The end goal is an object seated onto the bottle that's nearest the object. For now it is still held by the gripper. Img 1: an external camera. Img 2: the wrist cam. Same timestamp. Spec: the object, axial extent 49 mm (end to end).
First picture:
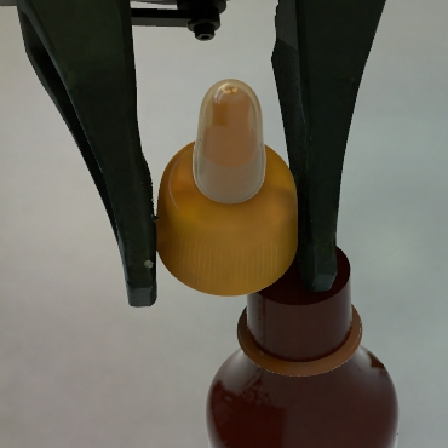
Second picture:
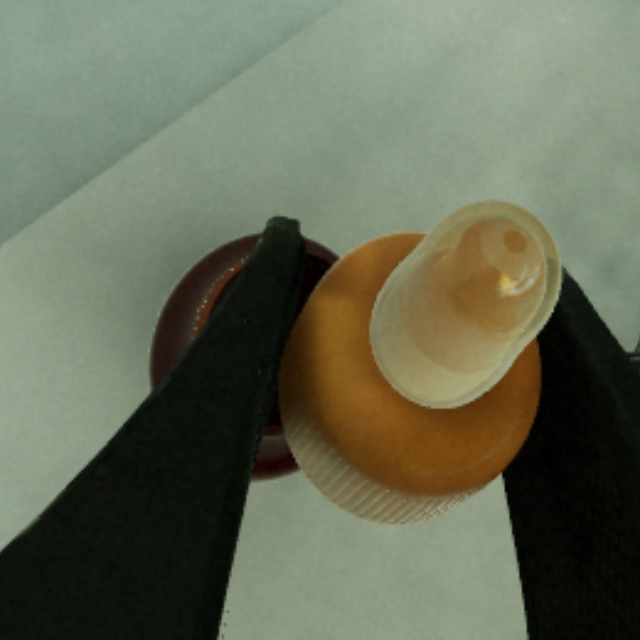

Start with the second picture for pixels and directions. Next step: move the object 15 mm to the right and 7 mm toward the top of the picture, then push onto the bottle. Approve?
No. That move goes the wrong way. Swing the object's tail end 14 degrees toward the bottom of the picture, pivoting on its leading end. Shift the object 15 mm to the left and 7 mm toward the top of the picture. Then slide it straight on.
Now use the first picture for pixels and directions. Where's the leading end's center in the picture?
(226, 238)
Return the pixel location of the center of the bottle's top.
(298, 269)
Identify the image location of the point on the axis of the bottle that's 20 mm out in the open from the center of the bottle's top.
(297, 203)
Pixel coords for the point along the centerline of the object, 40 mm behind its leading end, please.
(233, 126)
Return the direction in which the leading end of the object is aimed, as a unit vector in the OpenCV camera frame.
[-0.13, 0.58, 0.81]
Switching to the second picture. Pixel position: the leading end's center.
(393, 382)
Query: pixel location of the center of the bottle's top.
(286, 332)
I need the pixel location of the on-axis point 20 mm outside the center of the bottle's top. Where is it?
(298, 320)
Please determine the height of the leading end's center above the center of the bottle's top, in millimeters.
8 mm
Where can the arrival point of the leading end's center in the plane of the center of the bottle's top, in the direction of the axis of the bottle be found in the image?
(381, 382)
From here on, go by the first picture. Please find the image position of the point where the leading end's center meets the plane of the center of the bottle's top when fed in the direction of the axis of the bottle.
(228, 262)
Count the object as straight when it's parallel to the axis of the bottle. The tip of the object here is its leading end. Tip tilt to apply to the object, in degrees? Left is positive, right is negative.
-4°
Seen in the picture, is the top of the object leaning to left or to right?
right
